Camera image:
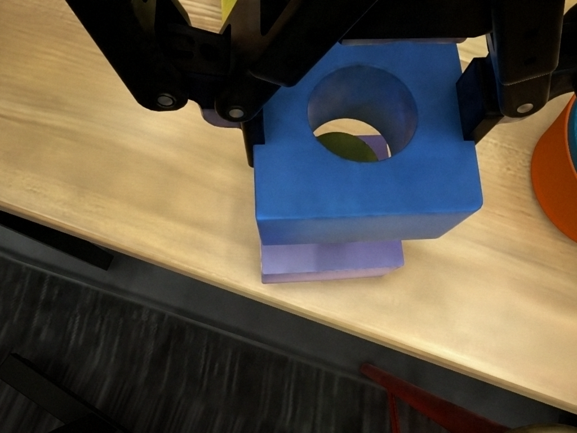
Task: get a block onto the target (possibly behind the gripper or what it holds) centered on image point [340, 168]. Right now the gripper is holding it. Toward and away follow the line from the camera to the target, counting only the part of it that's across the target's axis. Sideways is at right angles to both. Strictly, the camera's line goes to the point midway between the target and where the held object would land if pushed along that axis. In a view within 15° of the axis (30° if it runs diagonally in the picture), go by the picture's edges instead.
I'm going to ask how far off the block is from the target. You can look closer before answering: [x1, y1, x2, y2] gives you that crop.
[260, 30, 520, 290]
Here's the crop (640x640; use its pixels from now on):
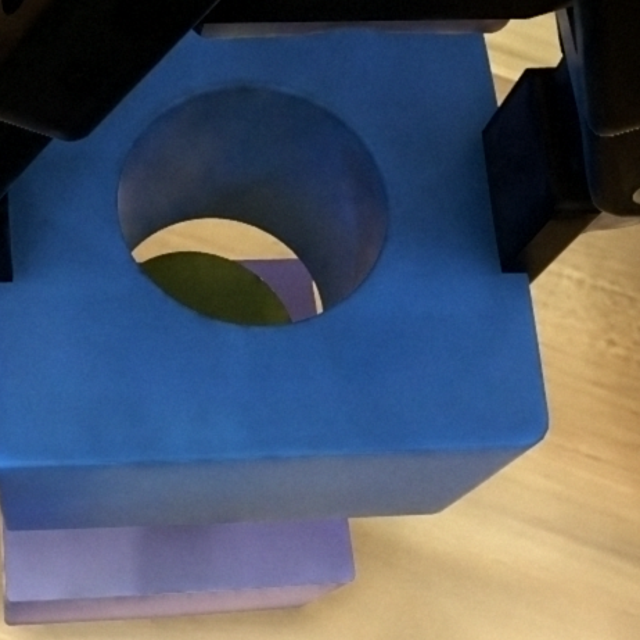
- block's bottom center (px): [212, 314]
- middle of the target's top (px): [199, 342]
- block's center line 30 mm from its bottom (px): [241, 229]
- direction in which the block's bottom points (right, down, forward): [-0.01, 0.28, 0.96]
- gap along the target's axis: 8.8 mm
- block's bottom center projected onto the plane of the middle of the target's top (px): [202, 334]
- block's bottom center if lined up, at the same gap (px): [209, 322]
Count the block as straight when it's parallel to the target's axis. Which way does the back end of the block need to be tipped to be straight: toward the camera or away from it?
The back end needs to be tipped away from the camera.
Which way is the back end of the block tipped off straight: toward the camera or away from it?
The back end is tipped toward the camera.
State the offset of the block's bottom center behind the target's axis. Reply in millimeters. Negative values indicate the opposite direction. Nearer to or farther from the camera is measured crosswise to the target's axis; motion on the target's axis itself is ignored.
1.7
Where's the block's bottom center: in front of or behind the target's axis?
behind
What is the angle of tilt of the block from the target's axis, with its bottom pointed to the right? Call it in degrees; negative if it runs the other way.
3
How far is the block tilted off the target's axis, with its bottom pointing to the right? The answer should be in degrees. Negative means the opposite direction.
3
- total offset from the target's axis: 1.8 mm
